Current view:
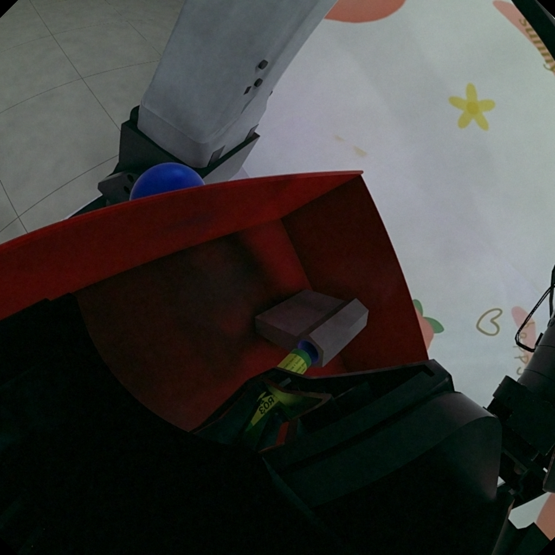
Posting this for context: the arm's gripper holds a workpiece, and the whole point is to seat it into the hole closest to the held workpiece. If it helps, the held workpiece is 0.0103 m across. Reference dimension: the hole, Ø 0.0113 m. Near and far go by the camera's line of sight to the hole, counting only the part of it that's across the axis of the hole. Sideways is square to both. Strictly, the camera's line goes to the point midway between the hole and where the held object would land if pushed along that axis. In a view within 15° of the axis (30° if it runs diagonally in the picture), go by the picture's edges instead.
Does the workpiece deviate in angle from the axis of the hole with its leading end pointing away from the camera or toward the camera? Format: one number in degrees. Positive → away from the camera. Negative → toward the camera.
+0.5

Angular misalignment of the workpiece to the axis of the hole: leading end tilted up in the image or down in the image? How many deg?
7.4° up

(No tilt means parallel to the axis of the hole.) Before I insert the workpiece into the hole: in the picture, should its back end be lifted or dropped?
Lifted

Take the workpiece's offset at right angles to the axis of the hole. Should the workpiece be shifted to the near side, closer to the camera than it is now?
Yes

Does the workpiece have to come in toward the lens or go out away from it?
in
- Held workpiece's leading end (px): (303, 355)
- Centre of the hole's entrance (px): (307, 351)
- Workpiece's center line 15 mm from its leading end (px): (283, 376)
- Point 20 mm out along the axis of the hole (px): (277, 375)
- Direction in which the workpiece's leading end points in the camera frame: [0.59, -0.39, 0.71]
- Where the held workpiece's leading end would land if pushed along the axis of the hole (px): (306, 353)
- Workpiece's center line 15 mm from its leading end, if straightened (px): (280, 373)
